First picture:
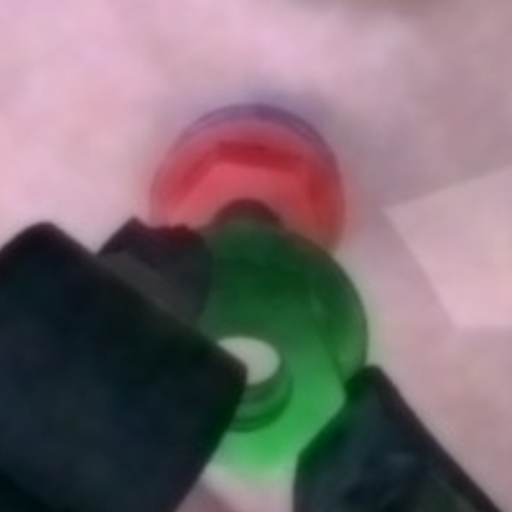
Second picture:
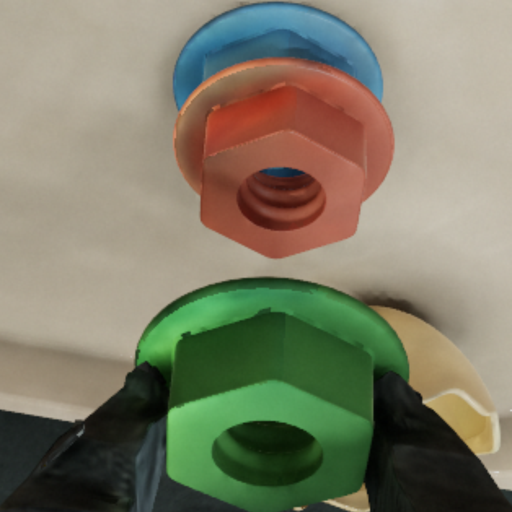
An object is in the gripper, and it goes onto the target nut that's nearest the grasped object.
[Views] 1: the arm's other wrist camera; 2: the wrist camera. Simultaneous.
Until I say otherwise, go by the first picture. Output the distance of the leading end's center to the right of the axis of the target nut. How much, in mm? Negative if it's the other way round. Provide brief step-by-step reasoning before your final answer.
Leading end at [240, 336], target nut at [247, 236]
Gap along the axis ≈ 32.3 mm
Pushed straight on, it lands at [241, 247]
Its miss has a component of 6.5 px to the left
Scale that way ≈ 6.08 px/mm
Offset = 6.5 / 6.08 = 1.1 mm
=> -1.1
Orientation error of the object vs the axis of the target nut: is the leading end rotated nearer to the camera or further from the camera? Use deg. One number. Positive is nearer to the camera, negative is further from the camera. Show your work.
Leading end at [240, 336]
10 mm back along its center line: [240, 373]
If it were straight, that would be at [240, 372]
The difference has a component of 0.8 px further from the camera
At about 7.13 px/mm, that's 0.8 / 7.13 = 0.1 mm
Its rear end leans asin(0.1 / 10) = 1° that way, so its leading end points nearer to the camera
=> 1
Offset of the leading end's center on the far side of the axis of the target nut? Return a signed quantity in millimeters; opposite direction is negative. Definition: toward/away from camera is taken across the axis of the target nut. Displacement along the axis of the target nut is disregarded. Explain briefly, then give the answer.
The first picture: leading end at [240, 336], target nut at [247, 236]
The second picture: leading end at [271, 365], target nut at [281, 200]
Let g be the gap along the axis, d the offset away from the first picture's camera, and s the offset to the right in the first picture
s ≈ -1.1 mm
In the first picture it looks 13.5 mm out along the axis: 0.36 g + 0.93 d + 0.01 s = 13.5
In the second picture it looks 20.9 mm out along the axis: 0.7 g - 0.58 d + 0.43 s = 20.9
Solving: g = 32.2 mm, d = 2.1 mm
=> 2.1
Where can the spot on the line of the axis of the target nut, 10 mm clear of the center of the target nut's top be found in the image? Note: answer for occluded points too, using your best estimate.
[247, 260]
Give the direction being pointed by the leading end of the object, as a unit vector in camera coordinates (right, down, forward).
[0.05, -0.26, 0.97]
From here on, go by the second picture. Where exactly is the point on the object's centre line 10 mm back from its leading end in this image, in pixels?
[268, 432]
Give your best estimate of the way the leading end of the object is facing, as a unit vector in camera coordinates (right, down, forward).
[0.04, -0.64, 0.77]
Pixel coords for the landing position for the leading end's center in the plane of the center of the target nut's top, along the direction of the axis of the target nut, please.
[279, 189]
